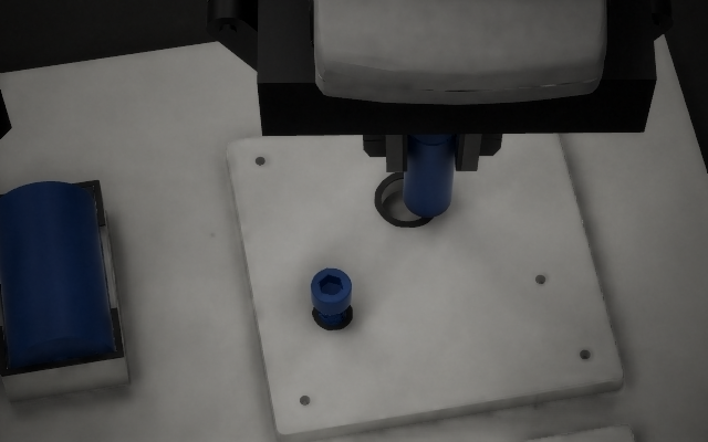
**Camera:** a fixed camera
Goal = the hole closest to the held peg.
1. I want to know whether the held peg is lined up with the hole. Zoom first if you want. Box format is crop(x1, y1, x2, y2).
crop(330, 80, 490, 240)
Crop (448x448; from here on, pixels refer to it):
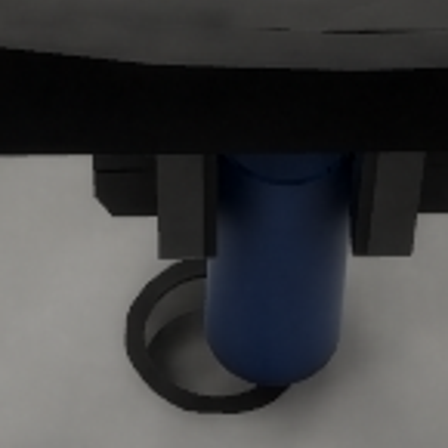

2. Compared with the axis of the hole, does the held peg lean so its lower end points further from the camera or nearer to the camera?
Further

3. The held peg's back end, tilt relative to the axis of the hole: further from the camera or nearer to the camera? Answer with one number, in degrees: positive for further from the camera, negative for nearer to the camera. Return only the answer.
-4

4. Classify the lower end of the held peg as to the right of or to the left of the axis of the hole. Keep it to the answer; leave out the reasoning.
Right

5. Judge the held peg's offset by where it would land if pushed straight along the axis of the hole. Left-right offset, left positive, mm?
-6.7 mm
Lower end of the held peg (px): [272, 327]
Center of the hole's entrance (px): [216, 334]
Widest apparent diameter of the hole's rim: 144 px
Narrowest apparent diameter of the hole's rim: 122 px
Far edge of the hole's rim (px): [219, 272]
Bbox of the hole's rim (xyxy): [145, 272, 288, 395]
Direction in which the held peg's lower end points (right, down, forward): [0.00, 0.44, 0.90]
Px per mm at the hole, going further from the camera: 7.2
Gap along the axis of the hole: 2.7 mm
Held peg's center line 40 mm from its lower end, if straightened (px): [283, 144]
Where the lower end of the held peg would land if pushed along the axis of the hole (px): [272, 338]
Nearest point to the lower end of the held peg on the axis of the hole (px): [216, 322]
